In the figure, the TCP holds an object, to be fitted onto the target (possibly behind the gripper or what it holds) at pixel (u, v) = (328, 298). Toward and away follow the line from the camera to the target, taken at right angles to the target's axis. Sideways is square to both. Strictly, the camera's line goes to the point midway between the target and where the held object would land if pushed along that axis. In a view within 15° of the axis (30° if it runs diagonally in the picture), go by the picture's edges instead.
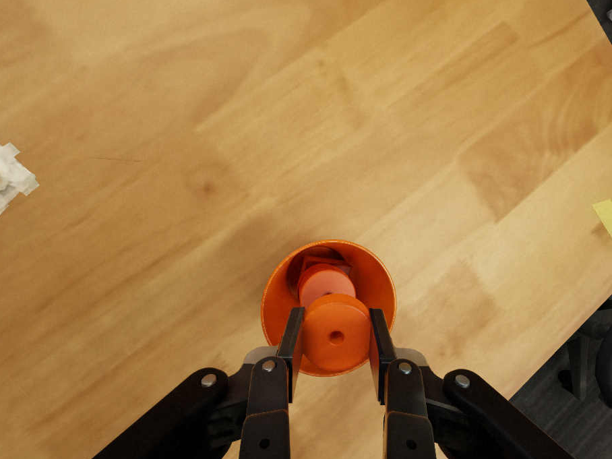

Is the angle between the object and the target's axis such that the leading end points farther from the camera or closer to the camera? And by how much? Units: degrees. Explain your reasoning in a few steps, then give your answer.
Leading end at (336,326)
10 mm back along its center line: (336,338)
If it were straight, that would be at (340,334)
The difference has a component of 2.0 px farther from the camera
At about 2.0 px/mm, that's 2.0 / 2.0 = 1.0 mm
Its tail end leans asin(1.0 / 10) = 6° that way, so its leading end points closer to the camera
Final answer: 6° closer
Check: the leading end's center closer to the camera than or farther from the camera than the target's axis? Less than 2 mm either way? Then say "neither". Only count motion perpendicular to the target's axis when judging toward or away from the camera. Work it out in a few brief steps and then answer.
Leading end at (336,326), target at (328,298)
Gap along the axis ≈ 34.4 mm
Pushed straight on, it lands at (328,304)
Its miss has a component of 4.9 px farther from the camera
Scale that way ≈ 1.52 px/mm
Offset = 4.9 / 1.52 = 3.2 mm
Final answer: farther
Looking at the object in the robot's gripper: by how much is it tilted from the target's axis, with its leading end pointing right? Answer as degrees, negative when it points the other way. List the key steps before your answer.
Leading end at (336,326)
10 mm back along its center line: (336,338)
If it were straight, that would be at (340,334)
The difference has a component of 4.6 px left
At about 2.11 px/mm, that's 4.6 / 2.11 = 2.2 mm
Its tail end leans asin(2.2 / 10) = 13° that way, so its leading end points right
Final answer: 13
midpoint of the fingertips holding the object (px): (336,324)
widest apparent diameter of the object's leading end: 71 px
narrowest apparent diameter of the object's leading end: 64 px
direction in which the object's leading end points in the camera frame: [-0.02, -0.18, 0.98]
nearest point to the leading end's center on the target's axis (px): (337,318)
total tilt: 14°
